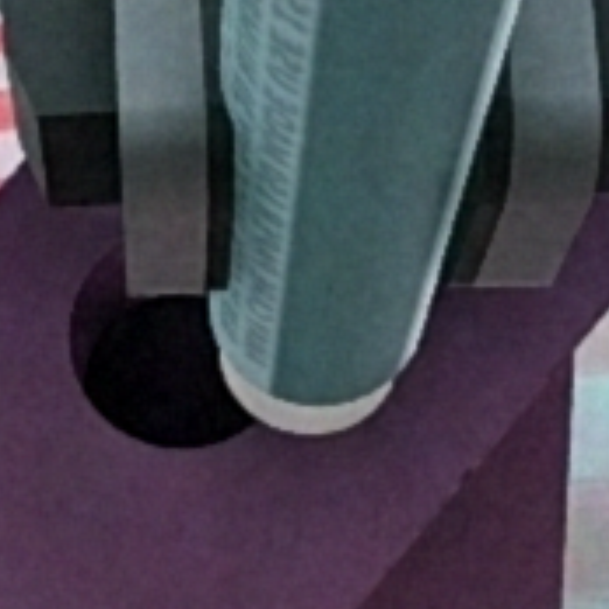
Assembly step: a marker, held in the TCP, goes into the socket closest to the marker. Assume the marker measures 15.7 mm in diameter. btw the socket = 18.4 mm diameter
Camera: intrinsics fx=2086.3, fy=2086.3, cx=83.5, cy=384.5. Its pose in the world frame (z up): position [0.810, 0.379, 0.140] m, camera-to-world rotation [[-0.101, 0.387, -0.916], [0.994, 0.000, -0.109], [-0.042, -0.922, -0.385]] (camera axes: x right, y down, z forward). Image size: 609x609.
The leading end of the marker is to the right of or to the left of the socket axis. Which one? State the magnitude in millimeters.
9.9 mm right

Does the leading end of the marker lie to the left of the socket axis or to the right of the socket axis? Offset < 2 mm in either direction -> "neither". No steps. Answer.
Right

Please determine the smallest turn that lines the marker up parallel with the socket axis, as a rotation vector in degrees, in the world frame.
[-1, 13, 0]

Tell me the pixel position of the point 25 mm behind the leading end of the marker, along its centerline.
(330, 221)

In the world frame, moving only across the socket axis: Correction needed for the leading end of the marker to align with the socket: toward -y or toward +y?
-y

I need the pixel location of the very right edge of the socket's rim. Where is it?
(295, 335)

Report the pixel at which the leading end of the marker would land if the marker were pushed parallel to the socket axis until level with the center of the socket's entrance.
(304, 363)

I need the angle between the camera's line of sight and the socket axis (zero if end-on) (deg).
8

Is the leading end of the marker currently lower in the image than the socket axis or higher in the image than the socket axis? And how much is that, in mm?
2.2 mm lower

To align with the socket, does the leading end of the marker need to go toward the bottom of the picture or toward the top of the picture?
Up

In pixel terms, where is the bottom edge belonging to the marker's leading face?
(310, 439)

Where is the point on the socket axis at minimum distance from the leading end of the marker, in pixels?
(182, 327)

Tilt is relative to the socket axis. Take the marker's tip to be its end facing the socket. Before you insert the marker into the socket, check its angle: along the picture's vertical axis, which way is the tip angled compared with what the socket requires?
Down

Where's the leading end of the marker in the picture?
(308, 355)

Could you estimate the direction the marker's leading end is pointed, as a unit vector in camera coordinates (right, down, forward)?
[0.04, 0.35, 0.94]

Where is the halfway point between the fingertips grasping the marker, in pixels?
(340, 136)

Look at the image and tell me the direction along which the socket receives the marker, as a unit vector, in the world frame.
[-0.87, -0.07, -0.49]

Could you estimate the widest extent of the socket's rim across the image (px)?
227

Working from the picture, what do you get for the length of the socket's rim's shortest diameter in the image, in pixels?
223

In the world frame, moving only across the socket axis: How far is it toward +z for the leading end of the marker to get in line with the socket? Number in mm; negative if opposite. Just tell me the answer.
+2.2
